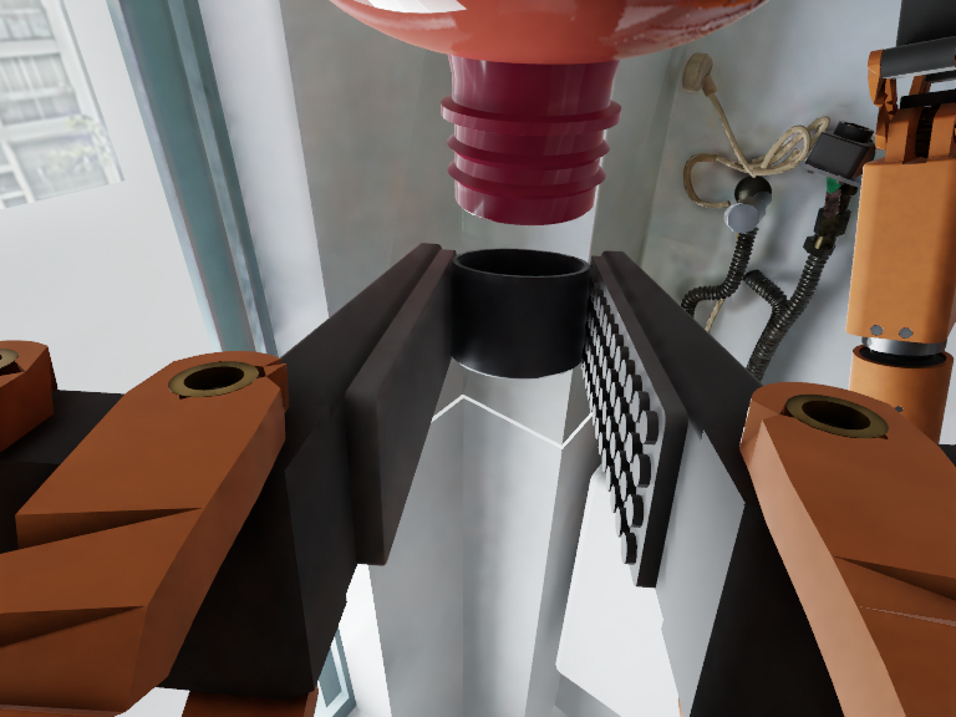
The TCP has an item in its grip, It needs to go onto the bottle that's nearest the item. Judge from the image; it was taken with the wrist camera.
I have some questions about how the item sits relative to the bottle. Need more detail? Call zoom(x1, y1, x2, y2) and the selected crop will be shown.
zoom(370, 120, 660, 410)
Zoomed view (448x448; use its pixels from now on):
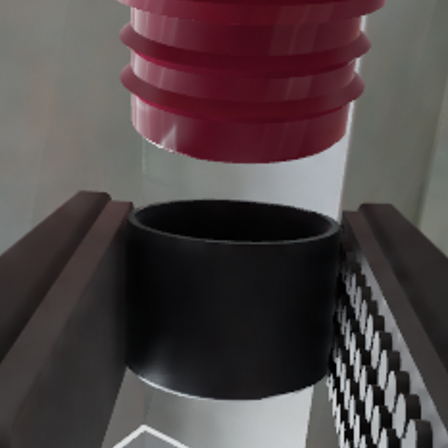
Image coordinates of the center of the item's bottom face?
(233, 219)
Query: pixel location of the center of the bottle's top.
(238, 126)
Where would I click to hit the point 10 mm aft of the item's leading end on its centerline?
(227, 299)
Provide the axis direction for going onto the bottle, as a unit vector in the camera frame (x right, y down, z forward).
[0.02, -0.82, -0.57]
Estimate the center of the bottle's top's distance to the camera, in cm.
9.3 cm
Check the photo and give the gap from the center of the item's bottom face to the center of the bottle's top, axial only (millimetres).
13.7 mm
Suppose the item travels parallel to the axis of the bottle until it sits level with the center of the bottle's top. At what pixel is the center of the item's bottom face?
(240, 104)
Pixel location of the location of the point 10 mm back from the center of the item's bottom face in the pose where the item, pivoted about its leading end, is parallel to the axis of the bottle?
(228, 292)
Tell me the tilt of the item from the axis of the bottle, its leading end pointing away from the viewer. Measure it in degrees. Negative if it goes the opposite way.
13.2
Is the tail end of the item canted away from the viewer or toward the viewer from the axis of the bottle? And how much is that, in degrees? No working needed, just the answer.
toward, 13.2°
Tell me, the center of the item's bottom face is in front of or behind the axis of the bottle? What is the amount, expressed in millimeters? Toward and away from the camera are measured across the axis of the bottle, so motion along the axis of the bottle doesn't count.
behind, 7.0 mm
